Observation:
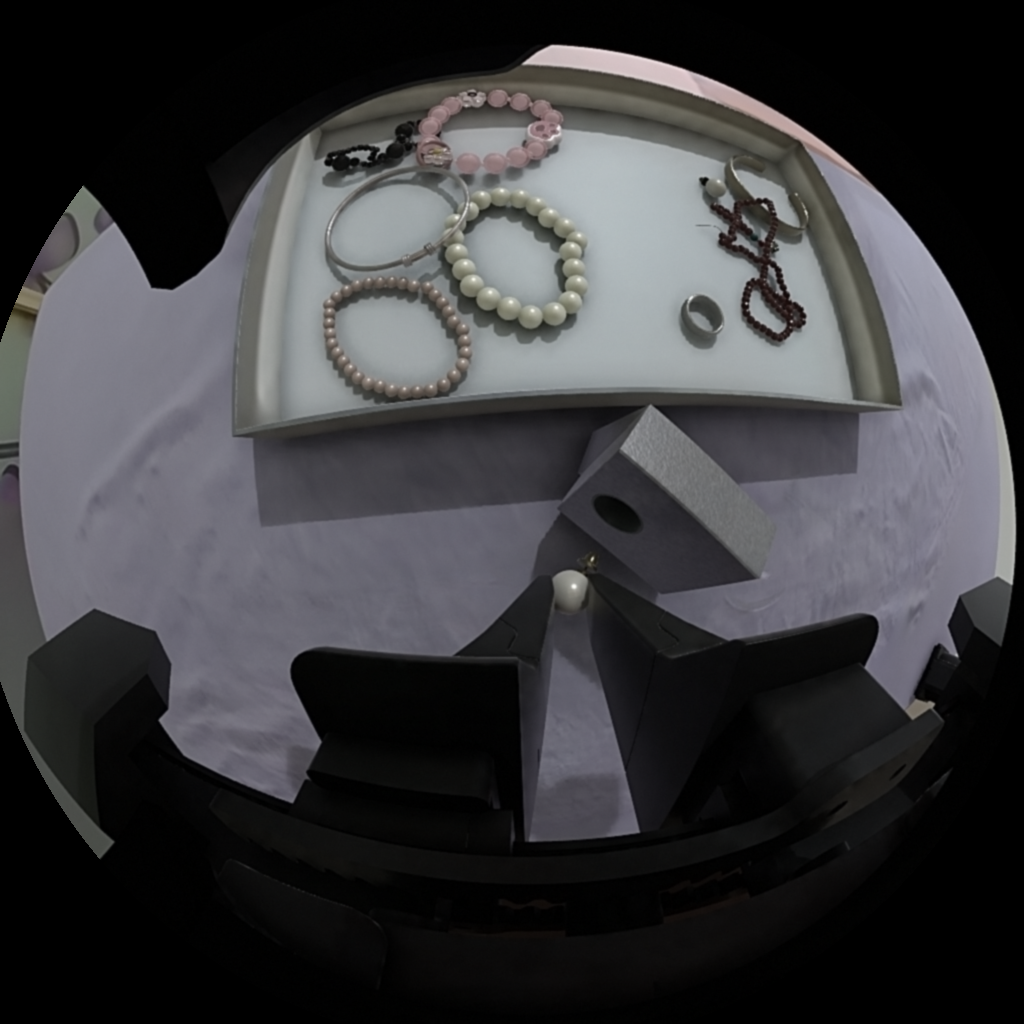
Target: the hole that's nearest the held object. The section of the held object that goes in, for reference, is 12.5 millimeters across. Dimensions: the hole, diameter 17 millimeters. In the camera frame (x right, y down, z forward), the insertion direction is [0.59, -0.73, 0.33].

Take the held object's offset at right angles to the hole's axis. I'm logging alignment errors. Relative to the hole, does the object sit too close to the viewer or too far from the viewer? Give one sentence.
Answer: It sits too far from the viewer.
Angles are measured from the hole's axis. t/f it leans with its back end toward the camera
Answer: false
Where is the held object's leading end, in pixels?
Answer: [595, 553]
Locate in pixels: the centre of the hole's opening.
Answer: [616, 514]
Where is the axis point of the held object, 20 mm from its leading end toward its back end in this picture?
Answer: [558, 609]
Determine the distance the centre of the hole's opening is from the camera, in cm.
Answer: 11.7 cm
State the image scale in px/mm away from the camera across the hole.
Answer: 1.5
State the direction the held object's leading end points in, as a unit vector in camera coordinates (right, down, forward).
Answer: [0.58, -0.78, 0.22]
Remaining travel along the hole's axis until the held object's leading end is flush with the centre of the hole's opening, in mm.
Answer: 14.2 mm
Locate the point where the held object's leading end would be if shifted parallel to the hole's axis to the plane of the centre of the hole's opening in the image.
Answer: [618, 518]
